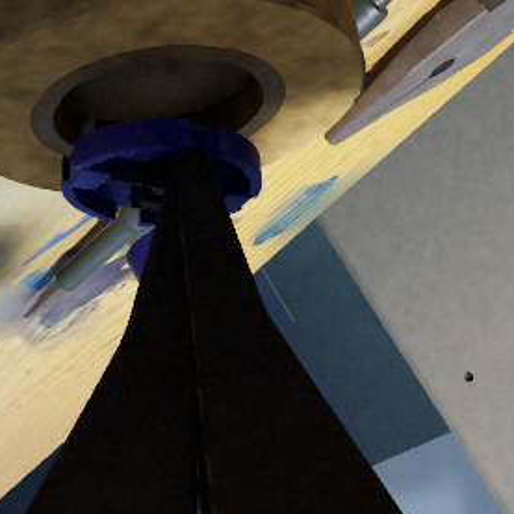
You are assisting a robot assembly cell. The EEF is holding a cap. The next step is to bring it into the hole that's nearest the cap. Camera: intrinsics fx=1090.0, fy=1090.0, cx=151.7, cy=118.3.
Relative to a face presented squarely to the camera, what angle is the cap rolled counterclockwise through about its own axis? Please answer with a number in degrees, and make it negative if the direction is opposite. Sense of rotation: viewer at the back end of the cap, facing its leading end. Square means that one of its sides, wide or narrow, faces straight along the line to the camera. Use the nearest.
-24.4
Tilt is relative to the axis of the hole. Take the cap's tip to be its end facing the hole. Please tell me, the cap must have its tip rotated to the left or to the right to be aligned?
To the left.
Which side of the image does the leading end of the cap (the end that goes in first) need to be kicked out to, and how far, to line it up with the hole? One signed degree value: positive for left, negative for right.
6.3°
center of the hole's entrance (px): [158, 111]
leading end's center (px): [160, 131]
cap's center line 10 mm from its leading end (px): [161, 198]
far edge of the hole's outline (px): [165, 155]
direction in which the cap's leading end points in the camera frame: [-0.01, -0.89, 0.46]
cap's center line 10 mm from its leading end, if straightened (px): [169, 197]
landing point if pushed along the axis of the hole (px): [157, 113]
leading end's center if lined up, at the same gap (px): [161, 130]
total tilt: 6.4°
